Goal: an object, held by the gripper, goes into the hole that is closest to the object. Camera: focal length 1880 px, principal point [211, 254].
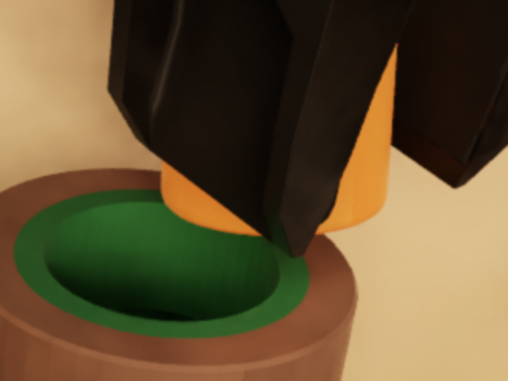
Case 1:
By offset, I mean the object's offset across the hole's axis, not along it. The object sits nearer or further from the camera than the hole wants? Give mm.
Further, 9 mm.
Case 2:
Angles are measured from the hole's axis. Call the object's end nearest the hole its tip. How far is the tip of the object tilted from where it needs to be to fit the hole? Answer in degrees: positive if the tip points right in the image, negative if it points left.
+7.1°
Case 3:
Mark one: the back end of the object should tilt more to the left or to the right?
right
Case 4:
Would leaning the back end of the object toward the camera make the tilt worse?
No
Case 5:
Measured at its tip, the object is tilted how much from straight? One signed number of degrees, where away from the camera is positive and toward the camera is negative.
-7.6°
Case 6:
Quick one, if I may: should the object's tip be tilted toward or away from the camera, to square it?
Away
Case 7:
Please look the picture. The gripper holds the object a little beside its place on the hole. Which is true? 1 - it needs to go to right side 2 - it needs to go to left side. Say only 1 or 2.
2
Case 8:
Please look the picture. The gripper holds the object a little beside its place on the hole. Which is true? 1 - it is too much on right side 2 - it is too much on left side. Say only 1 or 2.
1
